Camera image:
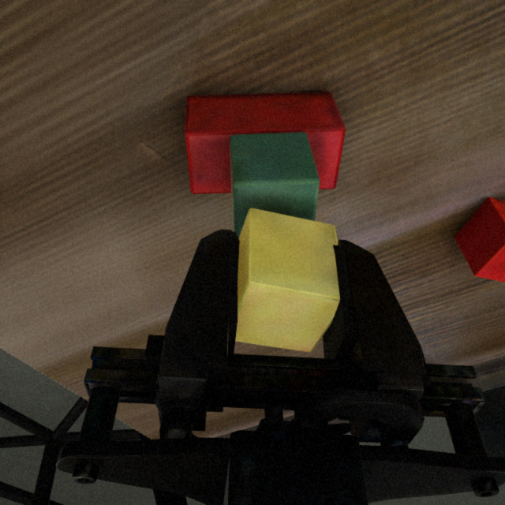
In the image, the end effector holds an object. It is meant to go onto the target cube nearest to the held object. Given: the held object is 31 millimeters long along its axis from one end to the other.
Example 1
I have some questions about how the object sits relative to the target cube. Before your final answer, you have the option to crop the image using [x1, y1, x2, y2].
[160, 150, 380, 370]
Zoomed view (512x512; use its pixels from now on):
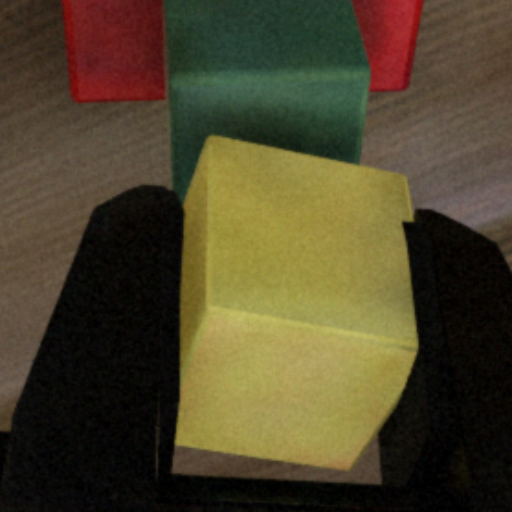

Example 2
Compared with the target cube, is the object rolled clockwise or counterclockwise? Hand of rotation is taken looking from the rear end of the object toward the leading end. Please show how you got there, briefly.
Across its leading end, its midline runs from (181, 204) to (370, 241)
Matched to the target cube, that would run from (178, 222) to (376, 224)
So it's rolled about 15° clockwise
Answer: Clockwise

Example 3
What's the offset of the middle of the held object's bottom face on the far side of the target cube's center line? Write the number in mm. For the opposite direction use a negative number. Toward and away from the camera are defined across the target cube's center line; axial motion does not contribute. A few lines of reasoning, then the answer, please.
Leading end at (277, 223), target cube at (267, 152)
Gap along the axis ≈ 11.7 mm
Pushed straight on, it lands at (269, 169)
Its miss has a component of 16.5 px farther from the camera
Scale that way ≈ 4.92 px/mm
Offset = 16.5 / 4.92 = 3.4 mm
Answer: +3.4

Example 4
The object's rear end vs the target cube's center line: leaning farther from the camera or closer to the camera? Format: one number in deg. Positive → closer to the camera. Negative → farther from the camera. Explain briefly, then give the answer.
Leading end at (277, 223)
30 mm back along its center line: (285, 394)
If it were straight, that would be at (304, 390)
The difference has a component of 1.5 px farther from the camera
At about 4.71 px/mm, that's 1.5 / 4.71 = 0.3 mm
Its rear end leans asin(0.3 / 30) = 1° that way, so its leading end points closer to the camera
Answer: -1

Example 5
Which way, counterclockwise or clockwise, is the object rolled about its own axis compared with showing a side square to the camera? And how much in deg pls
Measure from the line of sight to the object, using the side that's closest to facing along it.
Clockwise, 19 deg

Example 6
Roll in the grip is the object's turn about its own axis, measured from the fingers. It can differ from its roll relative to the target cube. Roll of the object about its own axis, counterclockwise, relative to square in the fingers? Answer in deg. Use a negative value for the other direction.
-10
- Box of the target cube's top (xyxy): [168, 69, 374, 226]
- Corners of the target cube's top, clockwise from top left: (168, 78), (374, 69), (354, 217), (173, 226)
